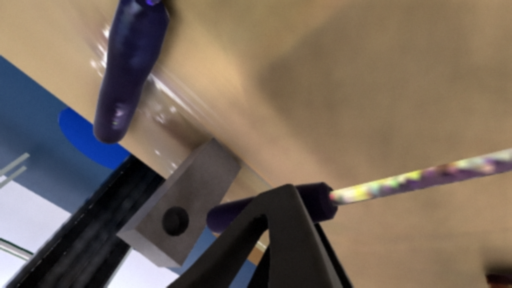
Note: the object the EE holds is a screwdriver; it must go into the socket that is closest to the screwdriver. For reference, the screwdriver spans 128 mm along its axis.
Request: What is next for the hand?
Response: Swing the screwdriver's rear end 6 degrees towards the camera, pivoting on its leading end. Move the screwdriver 4.2 mm up in the image and 2.8 mm towards the camera. Then push it straight in.
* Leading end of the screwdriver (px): (214, 220)
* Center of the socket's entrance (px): (176, 220)
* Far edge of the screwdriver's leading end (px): (224, 217)
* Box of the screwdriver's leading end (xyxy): [204, 207, 224, 234]
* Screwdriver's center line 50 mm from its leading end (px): (315, 200)
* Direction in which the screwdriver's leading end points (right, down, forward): [-0.77, 0.32, 0.55]
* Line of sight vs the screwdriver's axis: 42 degrees
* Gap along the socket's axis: 30.6 mm
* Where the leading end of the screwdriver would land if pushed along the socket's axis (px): (182, 227)
